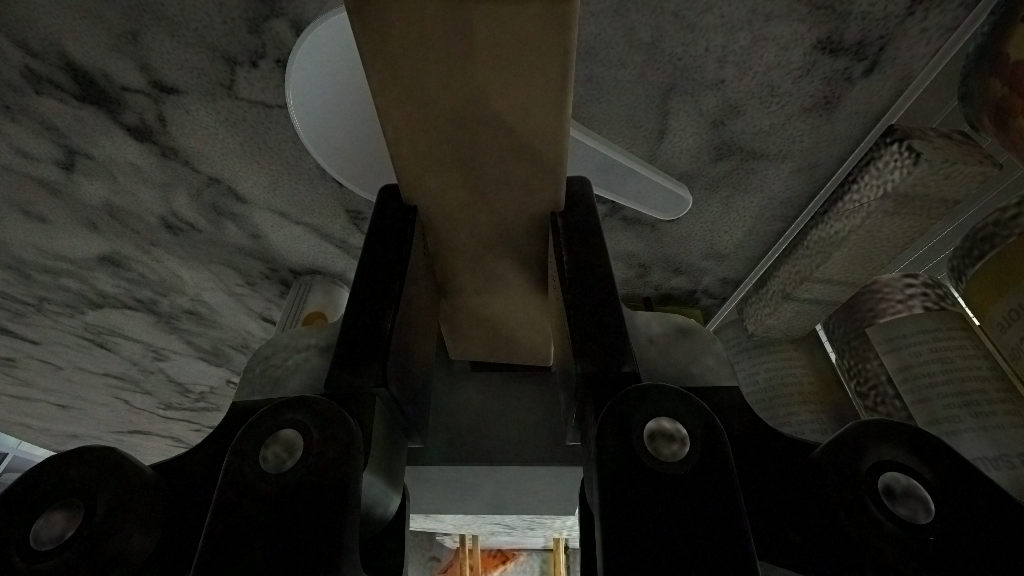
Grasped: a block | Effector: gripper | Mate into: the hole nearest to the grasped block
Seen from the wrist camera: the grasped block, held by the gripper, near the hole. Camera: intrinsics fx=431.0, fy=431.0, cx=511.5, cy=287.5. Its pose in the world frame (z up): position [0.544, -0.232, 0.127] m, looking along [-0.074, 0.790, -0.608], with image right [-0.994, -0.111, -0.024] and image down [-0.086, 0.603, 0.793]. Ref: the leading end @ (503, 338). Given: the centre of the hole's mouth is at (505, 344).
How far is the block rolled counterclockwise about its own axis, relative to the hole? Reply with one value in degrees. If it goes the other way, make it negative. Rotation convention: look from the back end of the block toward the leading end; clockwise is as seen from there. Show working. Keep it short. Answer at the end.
Across its leading end, its midline runs from (454, 335) to (553, 342)
Matched to the hole, that would run from (454, 338) to (553, 338)
So it's rolled about 5° clockwise
Answer: -5
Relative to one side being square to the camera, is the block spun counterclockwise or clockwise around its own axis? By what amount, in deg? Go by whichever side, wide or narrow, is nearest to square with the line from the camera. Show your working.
Across its leading end, its midline runs from (454, 335) to (553, 342)
Square to the camera, that would run from (454, 343) to (553, 333)
So it's rolled about 11° clockwise
Answer: Clockwise, 11°
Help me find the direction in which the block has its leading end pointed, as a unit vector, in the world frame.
[-0.15, 0.99, 0.02]
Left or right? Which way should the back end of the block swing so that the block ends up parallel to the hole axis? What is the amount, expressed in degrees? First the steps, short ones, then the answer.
Leading end at (503, 338)
50 mm back along its center line: (487, 166)
If it were straight, that would be at (482, 169)
The difference has a component of 4.9 px right
At about 6.51 px/mm, that's 4.9 / 6.51 = 0.8 mm
Its back end leans asin(0.8 / 50) = 1° that way, so its leading end points left
Answer: Left, 1°
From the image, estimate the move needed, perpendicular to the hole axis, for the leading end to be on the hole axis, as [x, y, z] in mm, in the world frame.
[0.0, 0.0, -1.6]
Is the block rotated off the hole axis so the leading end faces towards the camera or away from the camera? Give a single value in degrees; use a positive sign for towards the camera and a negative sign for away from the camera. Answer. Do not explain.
1
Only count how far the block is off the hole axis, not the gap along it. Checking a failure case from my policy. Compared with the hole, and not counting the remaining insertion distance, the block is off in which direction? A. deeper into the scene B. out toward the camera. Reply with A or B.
B
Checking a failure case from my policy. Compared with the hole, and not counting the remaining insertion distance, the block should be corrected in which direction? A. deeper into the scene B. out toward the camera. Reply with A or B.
A
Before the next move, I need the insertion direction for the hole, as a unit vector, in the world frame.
[-0.16, 0.99, 0.00]
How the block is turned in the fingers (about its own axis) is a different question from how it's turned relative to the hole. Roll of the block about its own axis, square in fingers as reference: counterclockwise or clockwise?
Clockwise
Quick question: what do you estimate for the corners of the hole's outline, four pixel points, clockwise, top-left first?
(458, 320), (553, 318), (556, 371), (452, 372)
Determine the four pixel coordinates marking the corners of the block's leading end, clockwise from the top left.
(460, 311), (554, 318), (552, 368), (449, 360)
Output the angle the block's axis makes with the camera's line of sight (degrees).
32°
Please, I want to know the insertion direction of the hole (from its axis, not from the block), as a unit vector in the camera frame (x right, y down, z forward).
[0.05, 0.61, 0.79]
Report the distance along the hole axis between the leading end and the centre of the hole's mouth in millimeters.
5.7 mm
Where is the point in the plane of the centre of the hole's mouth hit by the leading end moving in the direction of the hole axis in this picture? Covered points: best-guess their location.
(505, 350)
